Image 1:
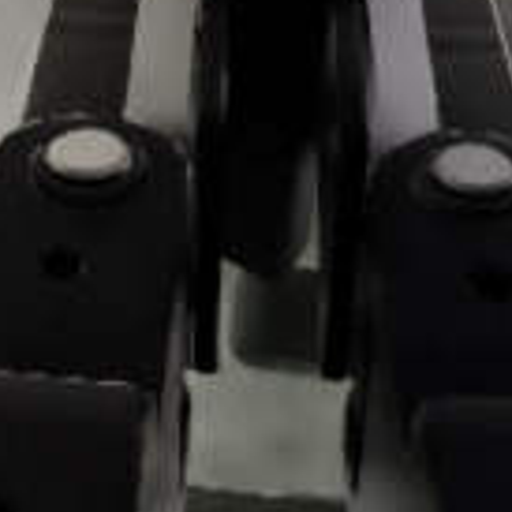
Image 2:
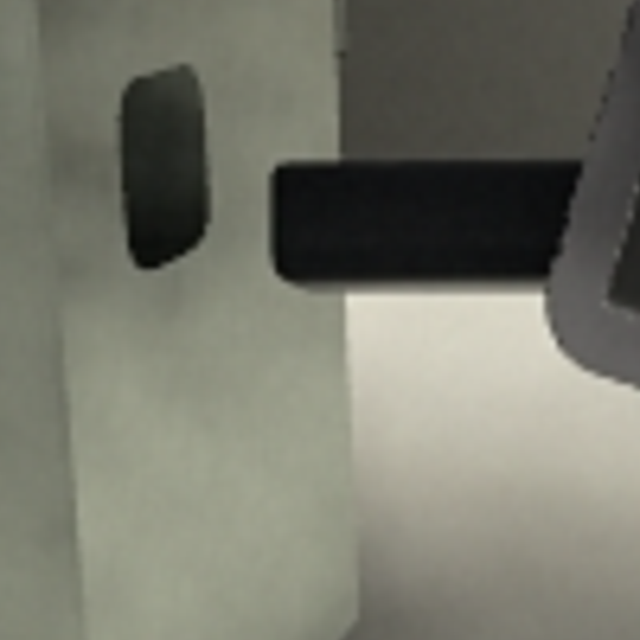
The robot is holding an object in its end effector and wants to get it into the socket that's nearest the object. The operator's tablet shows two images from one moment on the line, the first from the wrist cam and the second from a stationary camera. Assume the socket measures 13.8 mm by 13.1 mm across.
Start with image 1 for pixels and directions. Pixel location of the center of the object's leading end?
x=261, y=241
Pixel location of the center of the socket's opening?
x=297, y=319
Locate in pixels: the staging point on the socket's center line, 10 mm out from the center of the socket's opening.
x=304, y=269
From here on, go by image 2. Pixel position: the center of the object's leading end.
x=288, y=229
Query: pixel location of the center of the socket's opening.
x=166, y=167
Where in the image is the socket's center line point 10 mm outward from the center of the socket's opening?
x=312, y=173
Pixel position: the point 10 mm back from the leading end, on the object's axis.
x=429, y=226
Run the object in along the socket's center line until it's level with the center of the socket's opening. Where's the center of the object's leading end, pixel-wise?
x=198, y=225
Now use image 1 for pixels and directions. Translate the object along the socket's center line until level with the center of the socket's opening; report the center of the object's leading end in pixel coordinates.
x=258, y=274
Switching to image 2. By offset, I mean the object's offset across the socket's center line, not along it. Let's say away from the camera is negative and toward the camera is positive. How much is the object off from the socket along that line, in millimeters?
-5.6 mm
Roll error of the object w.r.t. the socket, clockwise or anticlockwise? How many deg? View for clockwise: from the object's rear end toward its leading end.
clockwise, 21 degrees
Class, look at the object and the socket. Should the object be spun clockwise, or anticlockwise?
anticlockwise
